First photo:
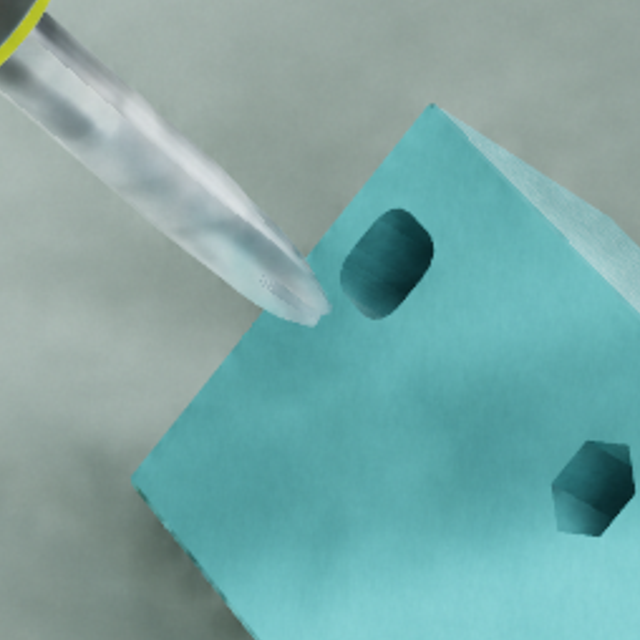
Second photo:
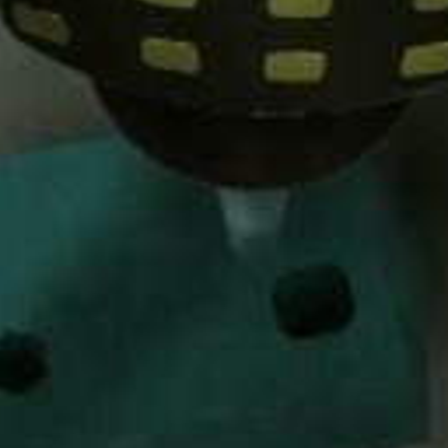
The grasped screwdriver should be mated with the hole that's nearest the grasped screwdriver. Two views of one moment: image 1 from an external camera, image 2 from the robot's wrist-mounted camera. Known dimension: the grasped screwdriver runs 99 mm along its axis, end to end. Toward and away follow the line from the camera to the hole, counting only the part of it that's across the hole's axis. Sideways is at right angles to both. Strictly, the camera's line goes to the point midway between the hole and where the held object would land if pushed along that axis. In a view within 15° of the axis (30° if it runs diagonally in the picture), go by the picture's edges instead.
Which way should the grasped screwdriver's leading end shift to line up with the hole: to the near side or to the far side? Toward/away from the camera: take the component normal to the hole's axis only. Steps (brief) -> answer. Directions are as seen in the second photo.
The second photo: leading end at [251, 244], hole at [312, 300]
The first photo: leading end at [318, 311], hole at [386, 263]
Let g be the gap along the axis, d the offset away from the second photo's camera, and s the offset to the right in the second photo
s ≈ -3.4 mm
In the second photo it looks 7.2 mm out along the axis: 0.42 g + 0.91 d + 0.03 s = 7.2
In the first photo it looks 2.4 mm out along the axis: 0.74 g + 0.04 d + 0.68 s = 2.4
Solving: g = 6.1 mm, d = 5.2 mm
Answer: Near side

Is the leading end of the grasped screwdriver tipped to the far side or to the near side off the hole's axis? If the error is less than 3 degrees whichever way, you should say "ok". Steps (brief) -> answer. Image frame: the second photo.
Leading end at [251, 244]
30 mm back along its center line: [253, 110]
If it were straight, that would be at [184, 80]
The difference has a component of 46.7 px to the near side
At about 10.36 px/mm, that's 46.7 / 10.36 = 4.5 mm
Its back end leans asin(4.5 / 30) = 9° that way, so its leading end points to the far side
Answer: Far side

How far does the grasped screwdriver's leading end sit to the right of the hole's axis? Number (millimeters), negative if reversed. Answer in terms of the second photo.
-3.4

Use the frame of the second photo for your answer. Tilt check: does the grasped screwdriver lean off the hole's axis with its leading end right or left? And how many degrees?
8 degrees left
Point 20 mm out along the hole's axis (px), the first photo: [204, 154]
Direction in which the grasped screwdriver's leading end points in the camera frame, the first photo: [0.58, 0.54, 0.61]
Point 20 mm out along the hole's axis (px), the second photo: [279, 211]
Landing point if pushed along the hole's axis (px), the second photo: [262, 270]
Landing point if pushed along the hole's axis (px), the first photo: [372, 342]
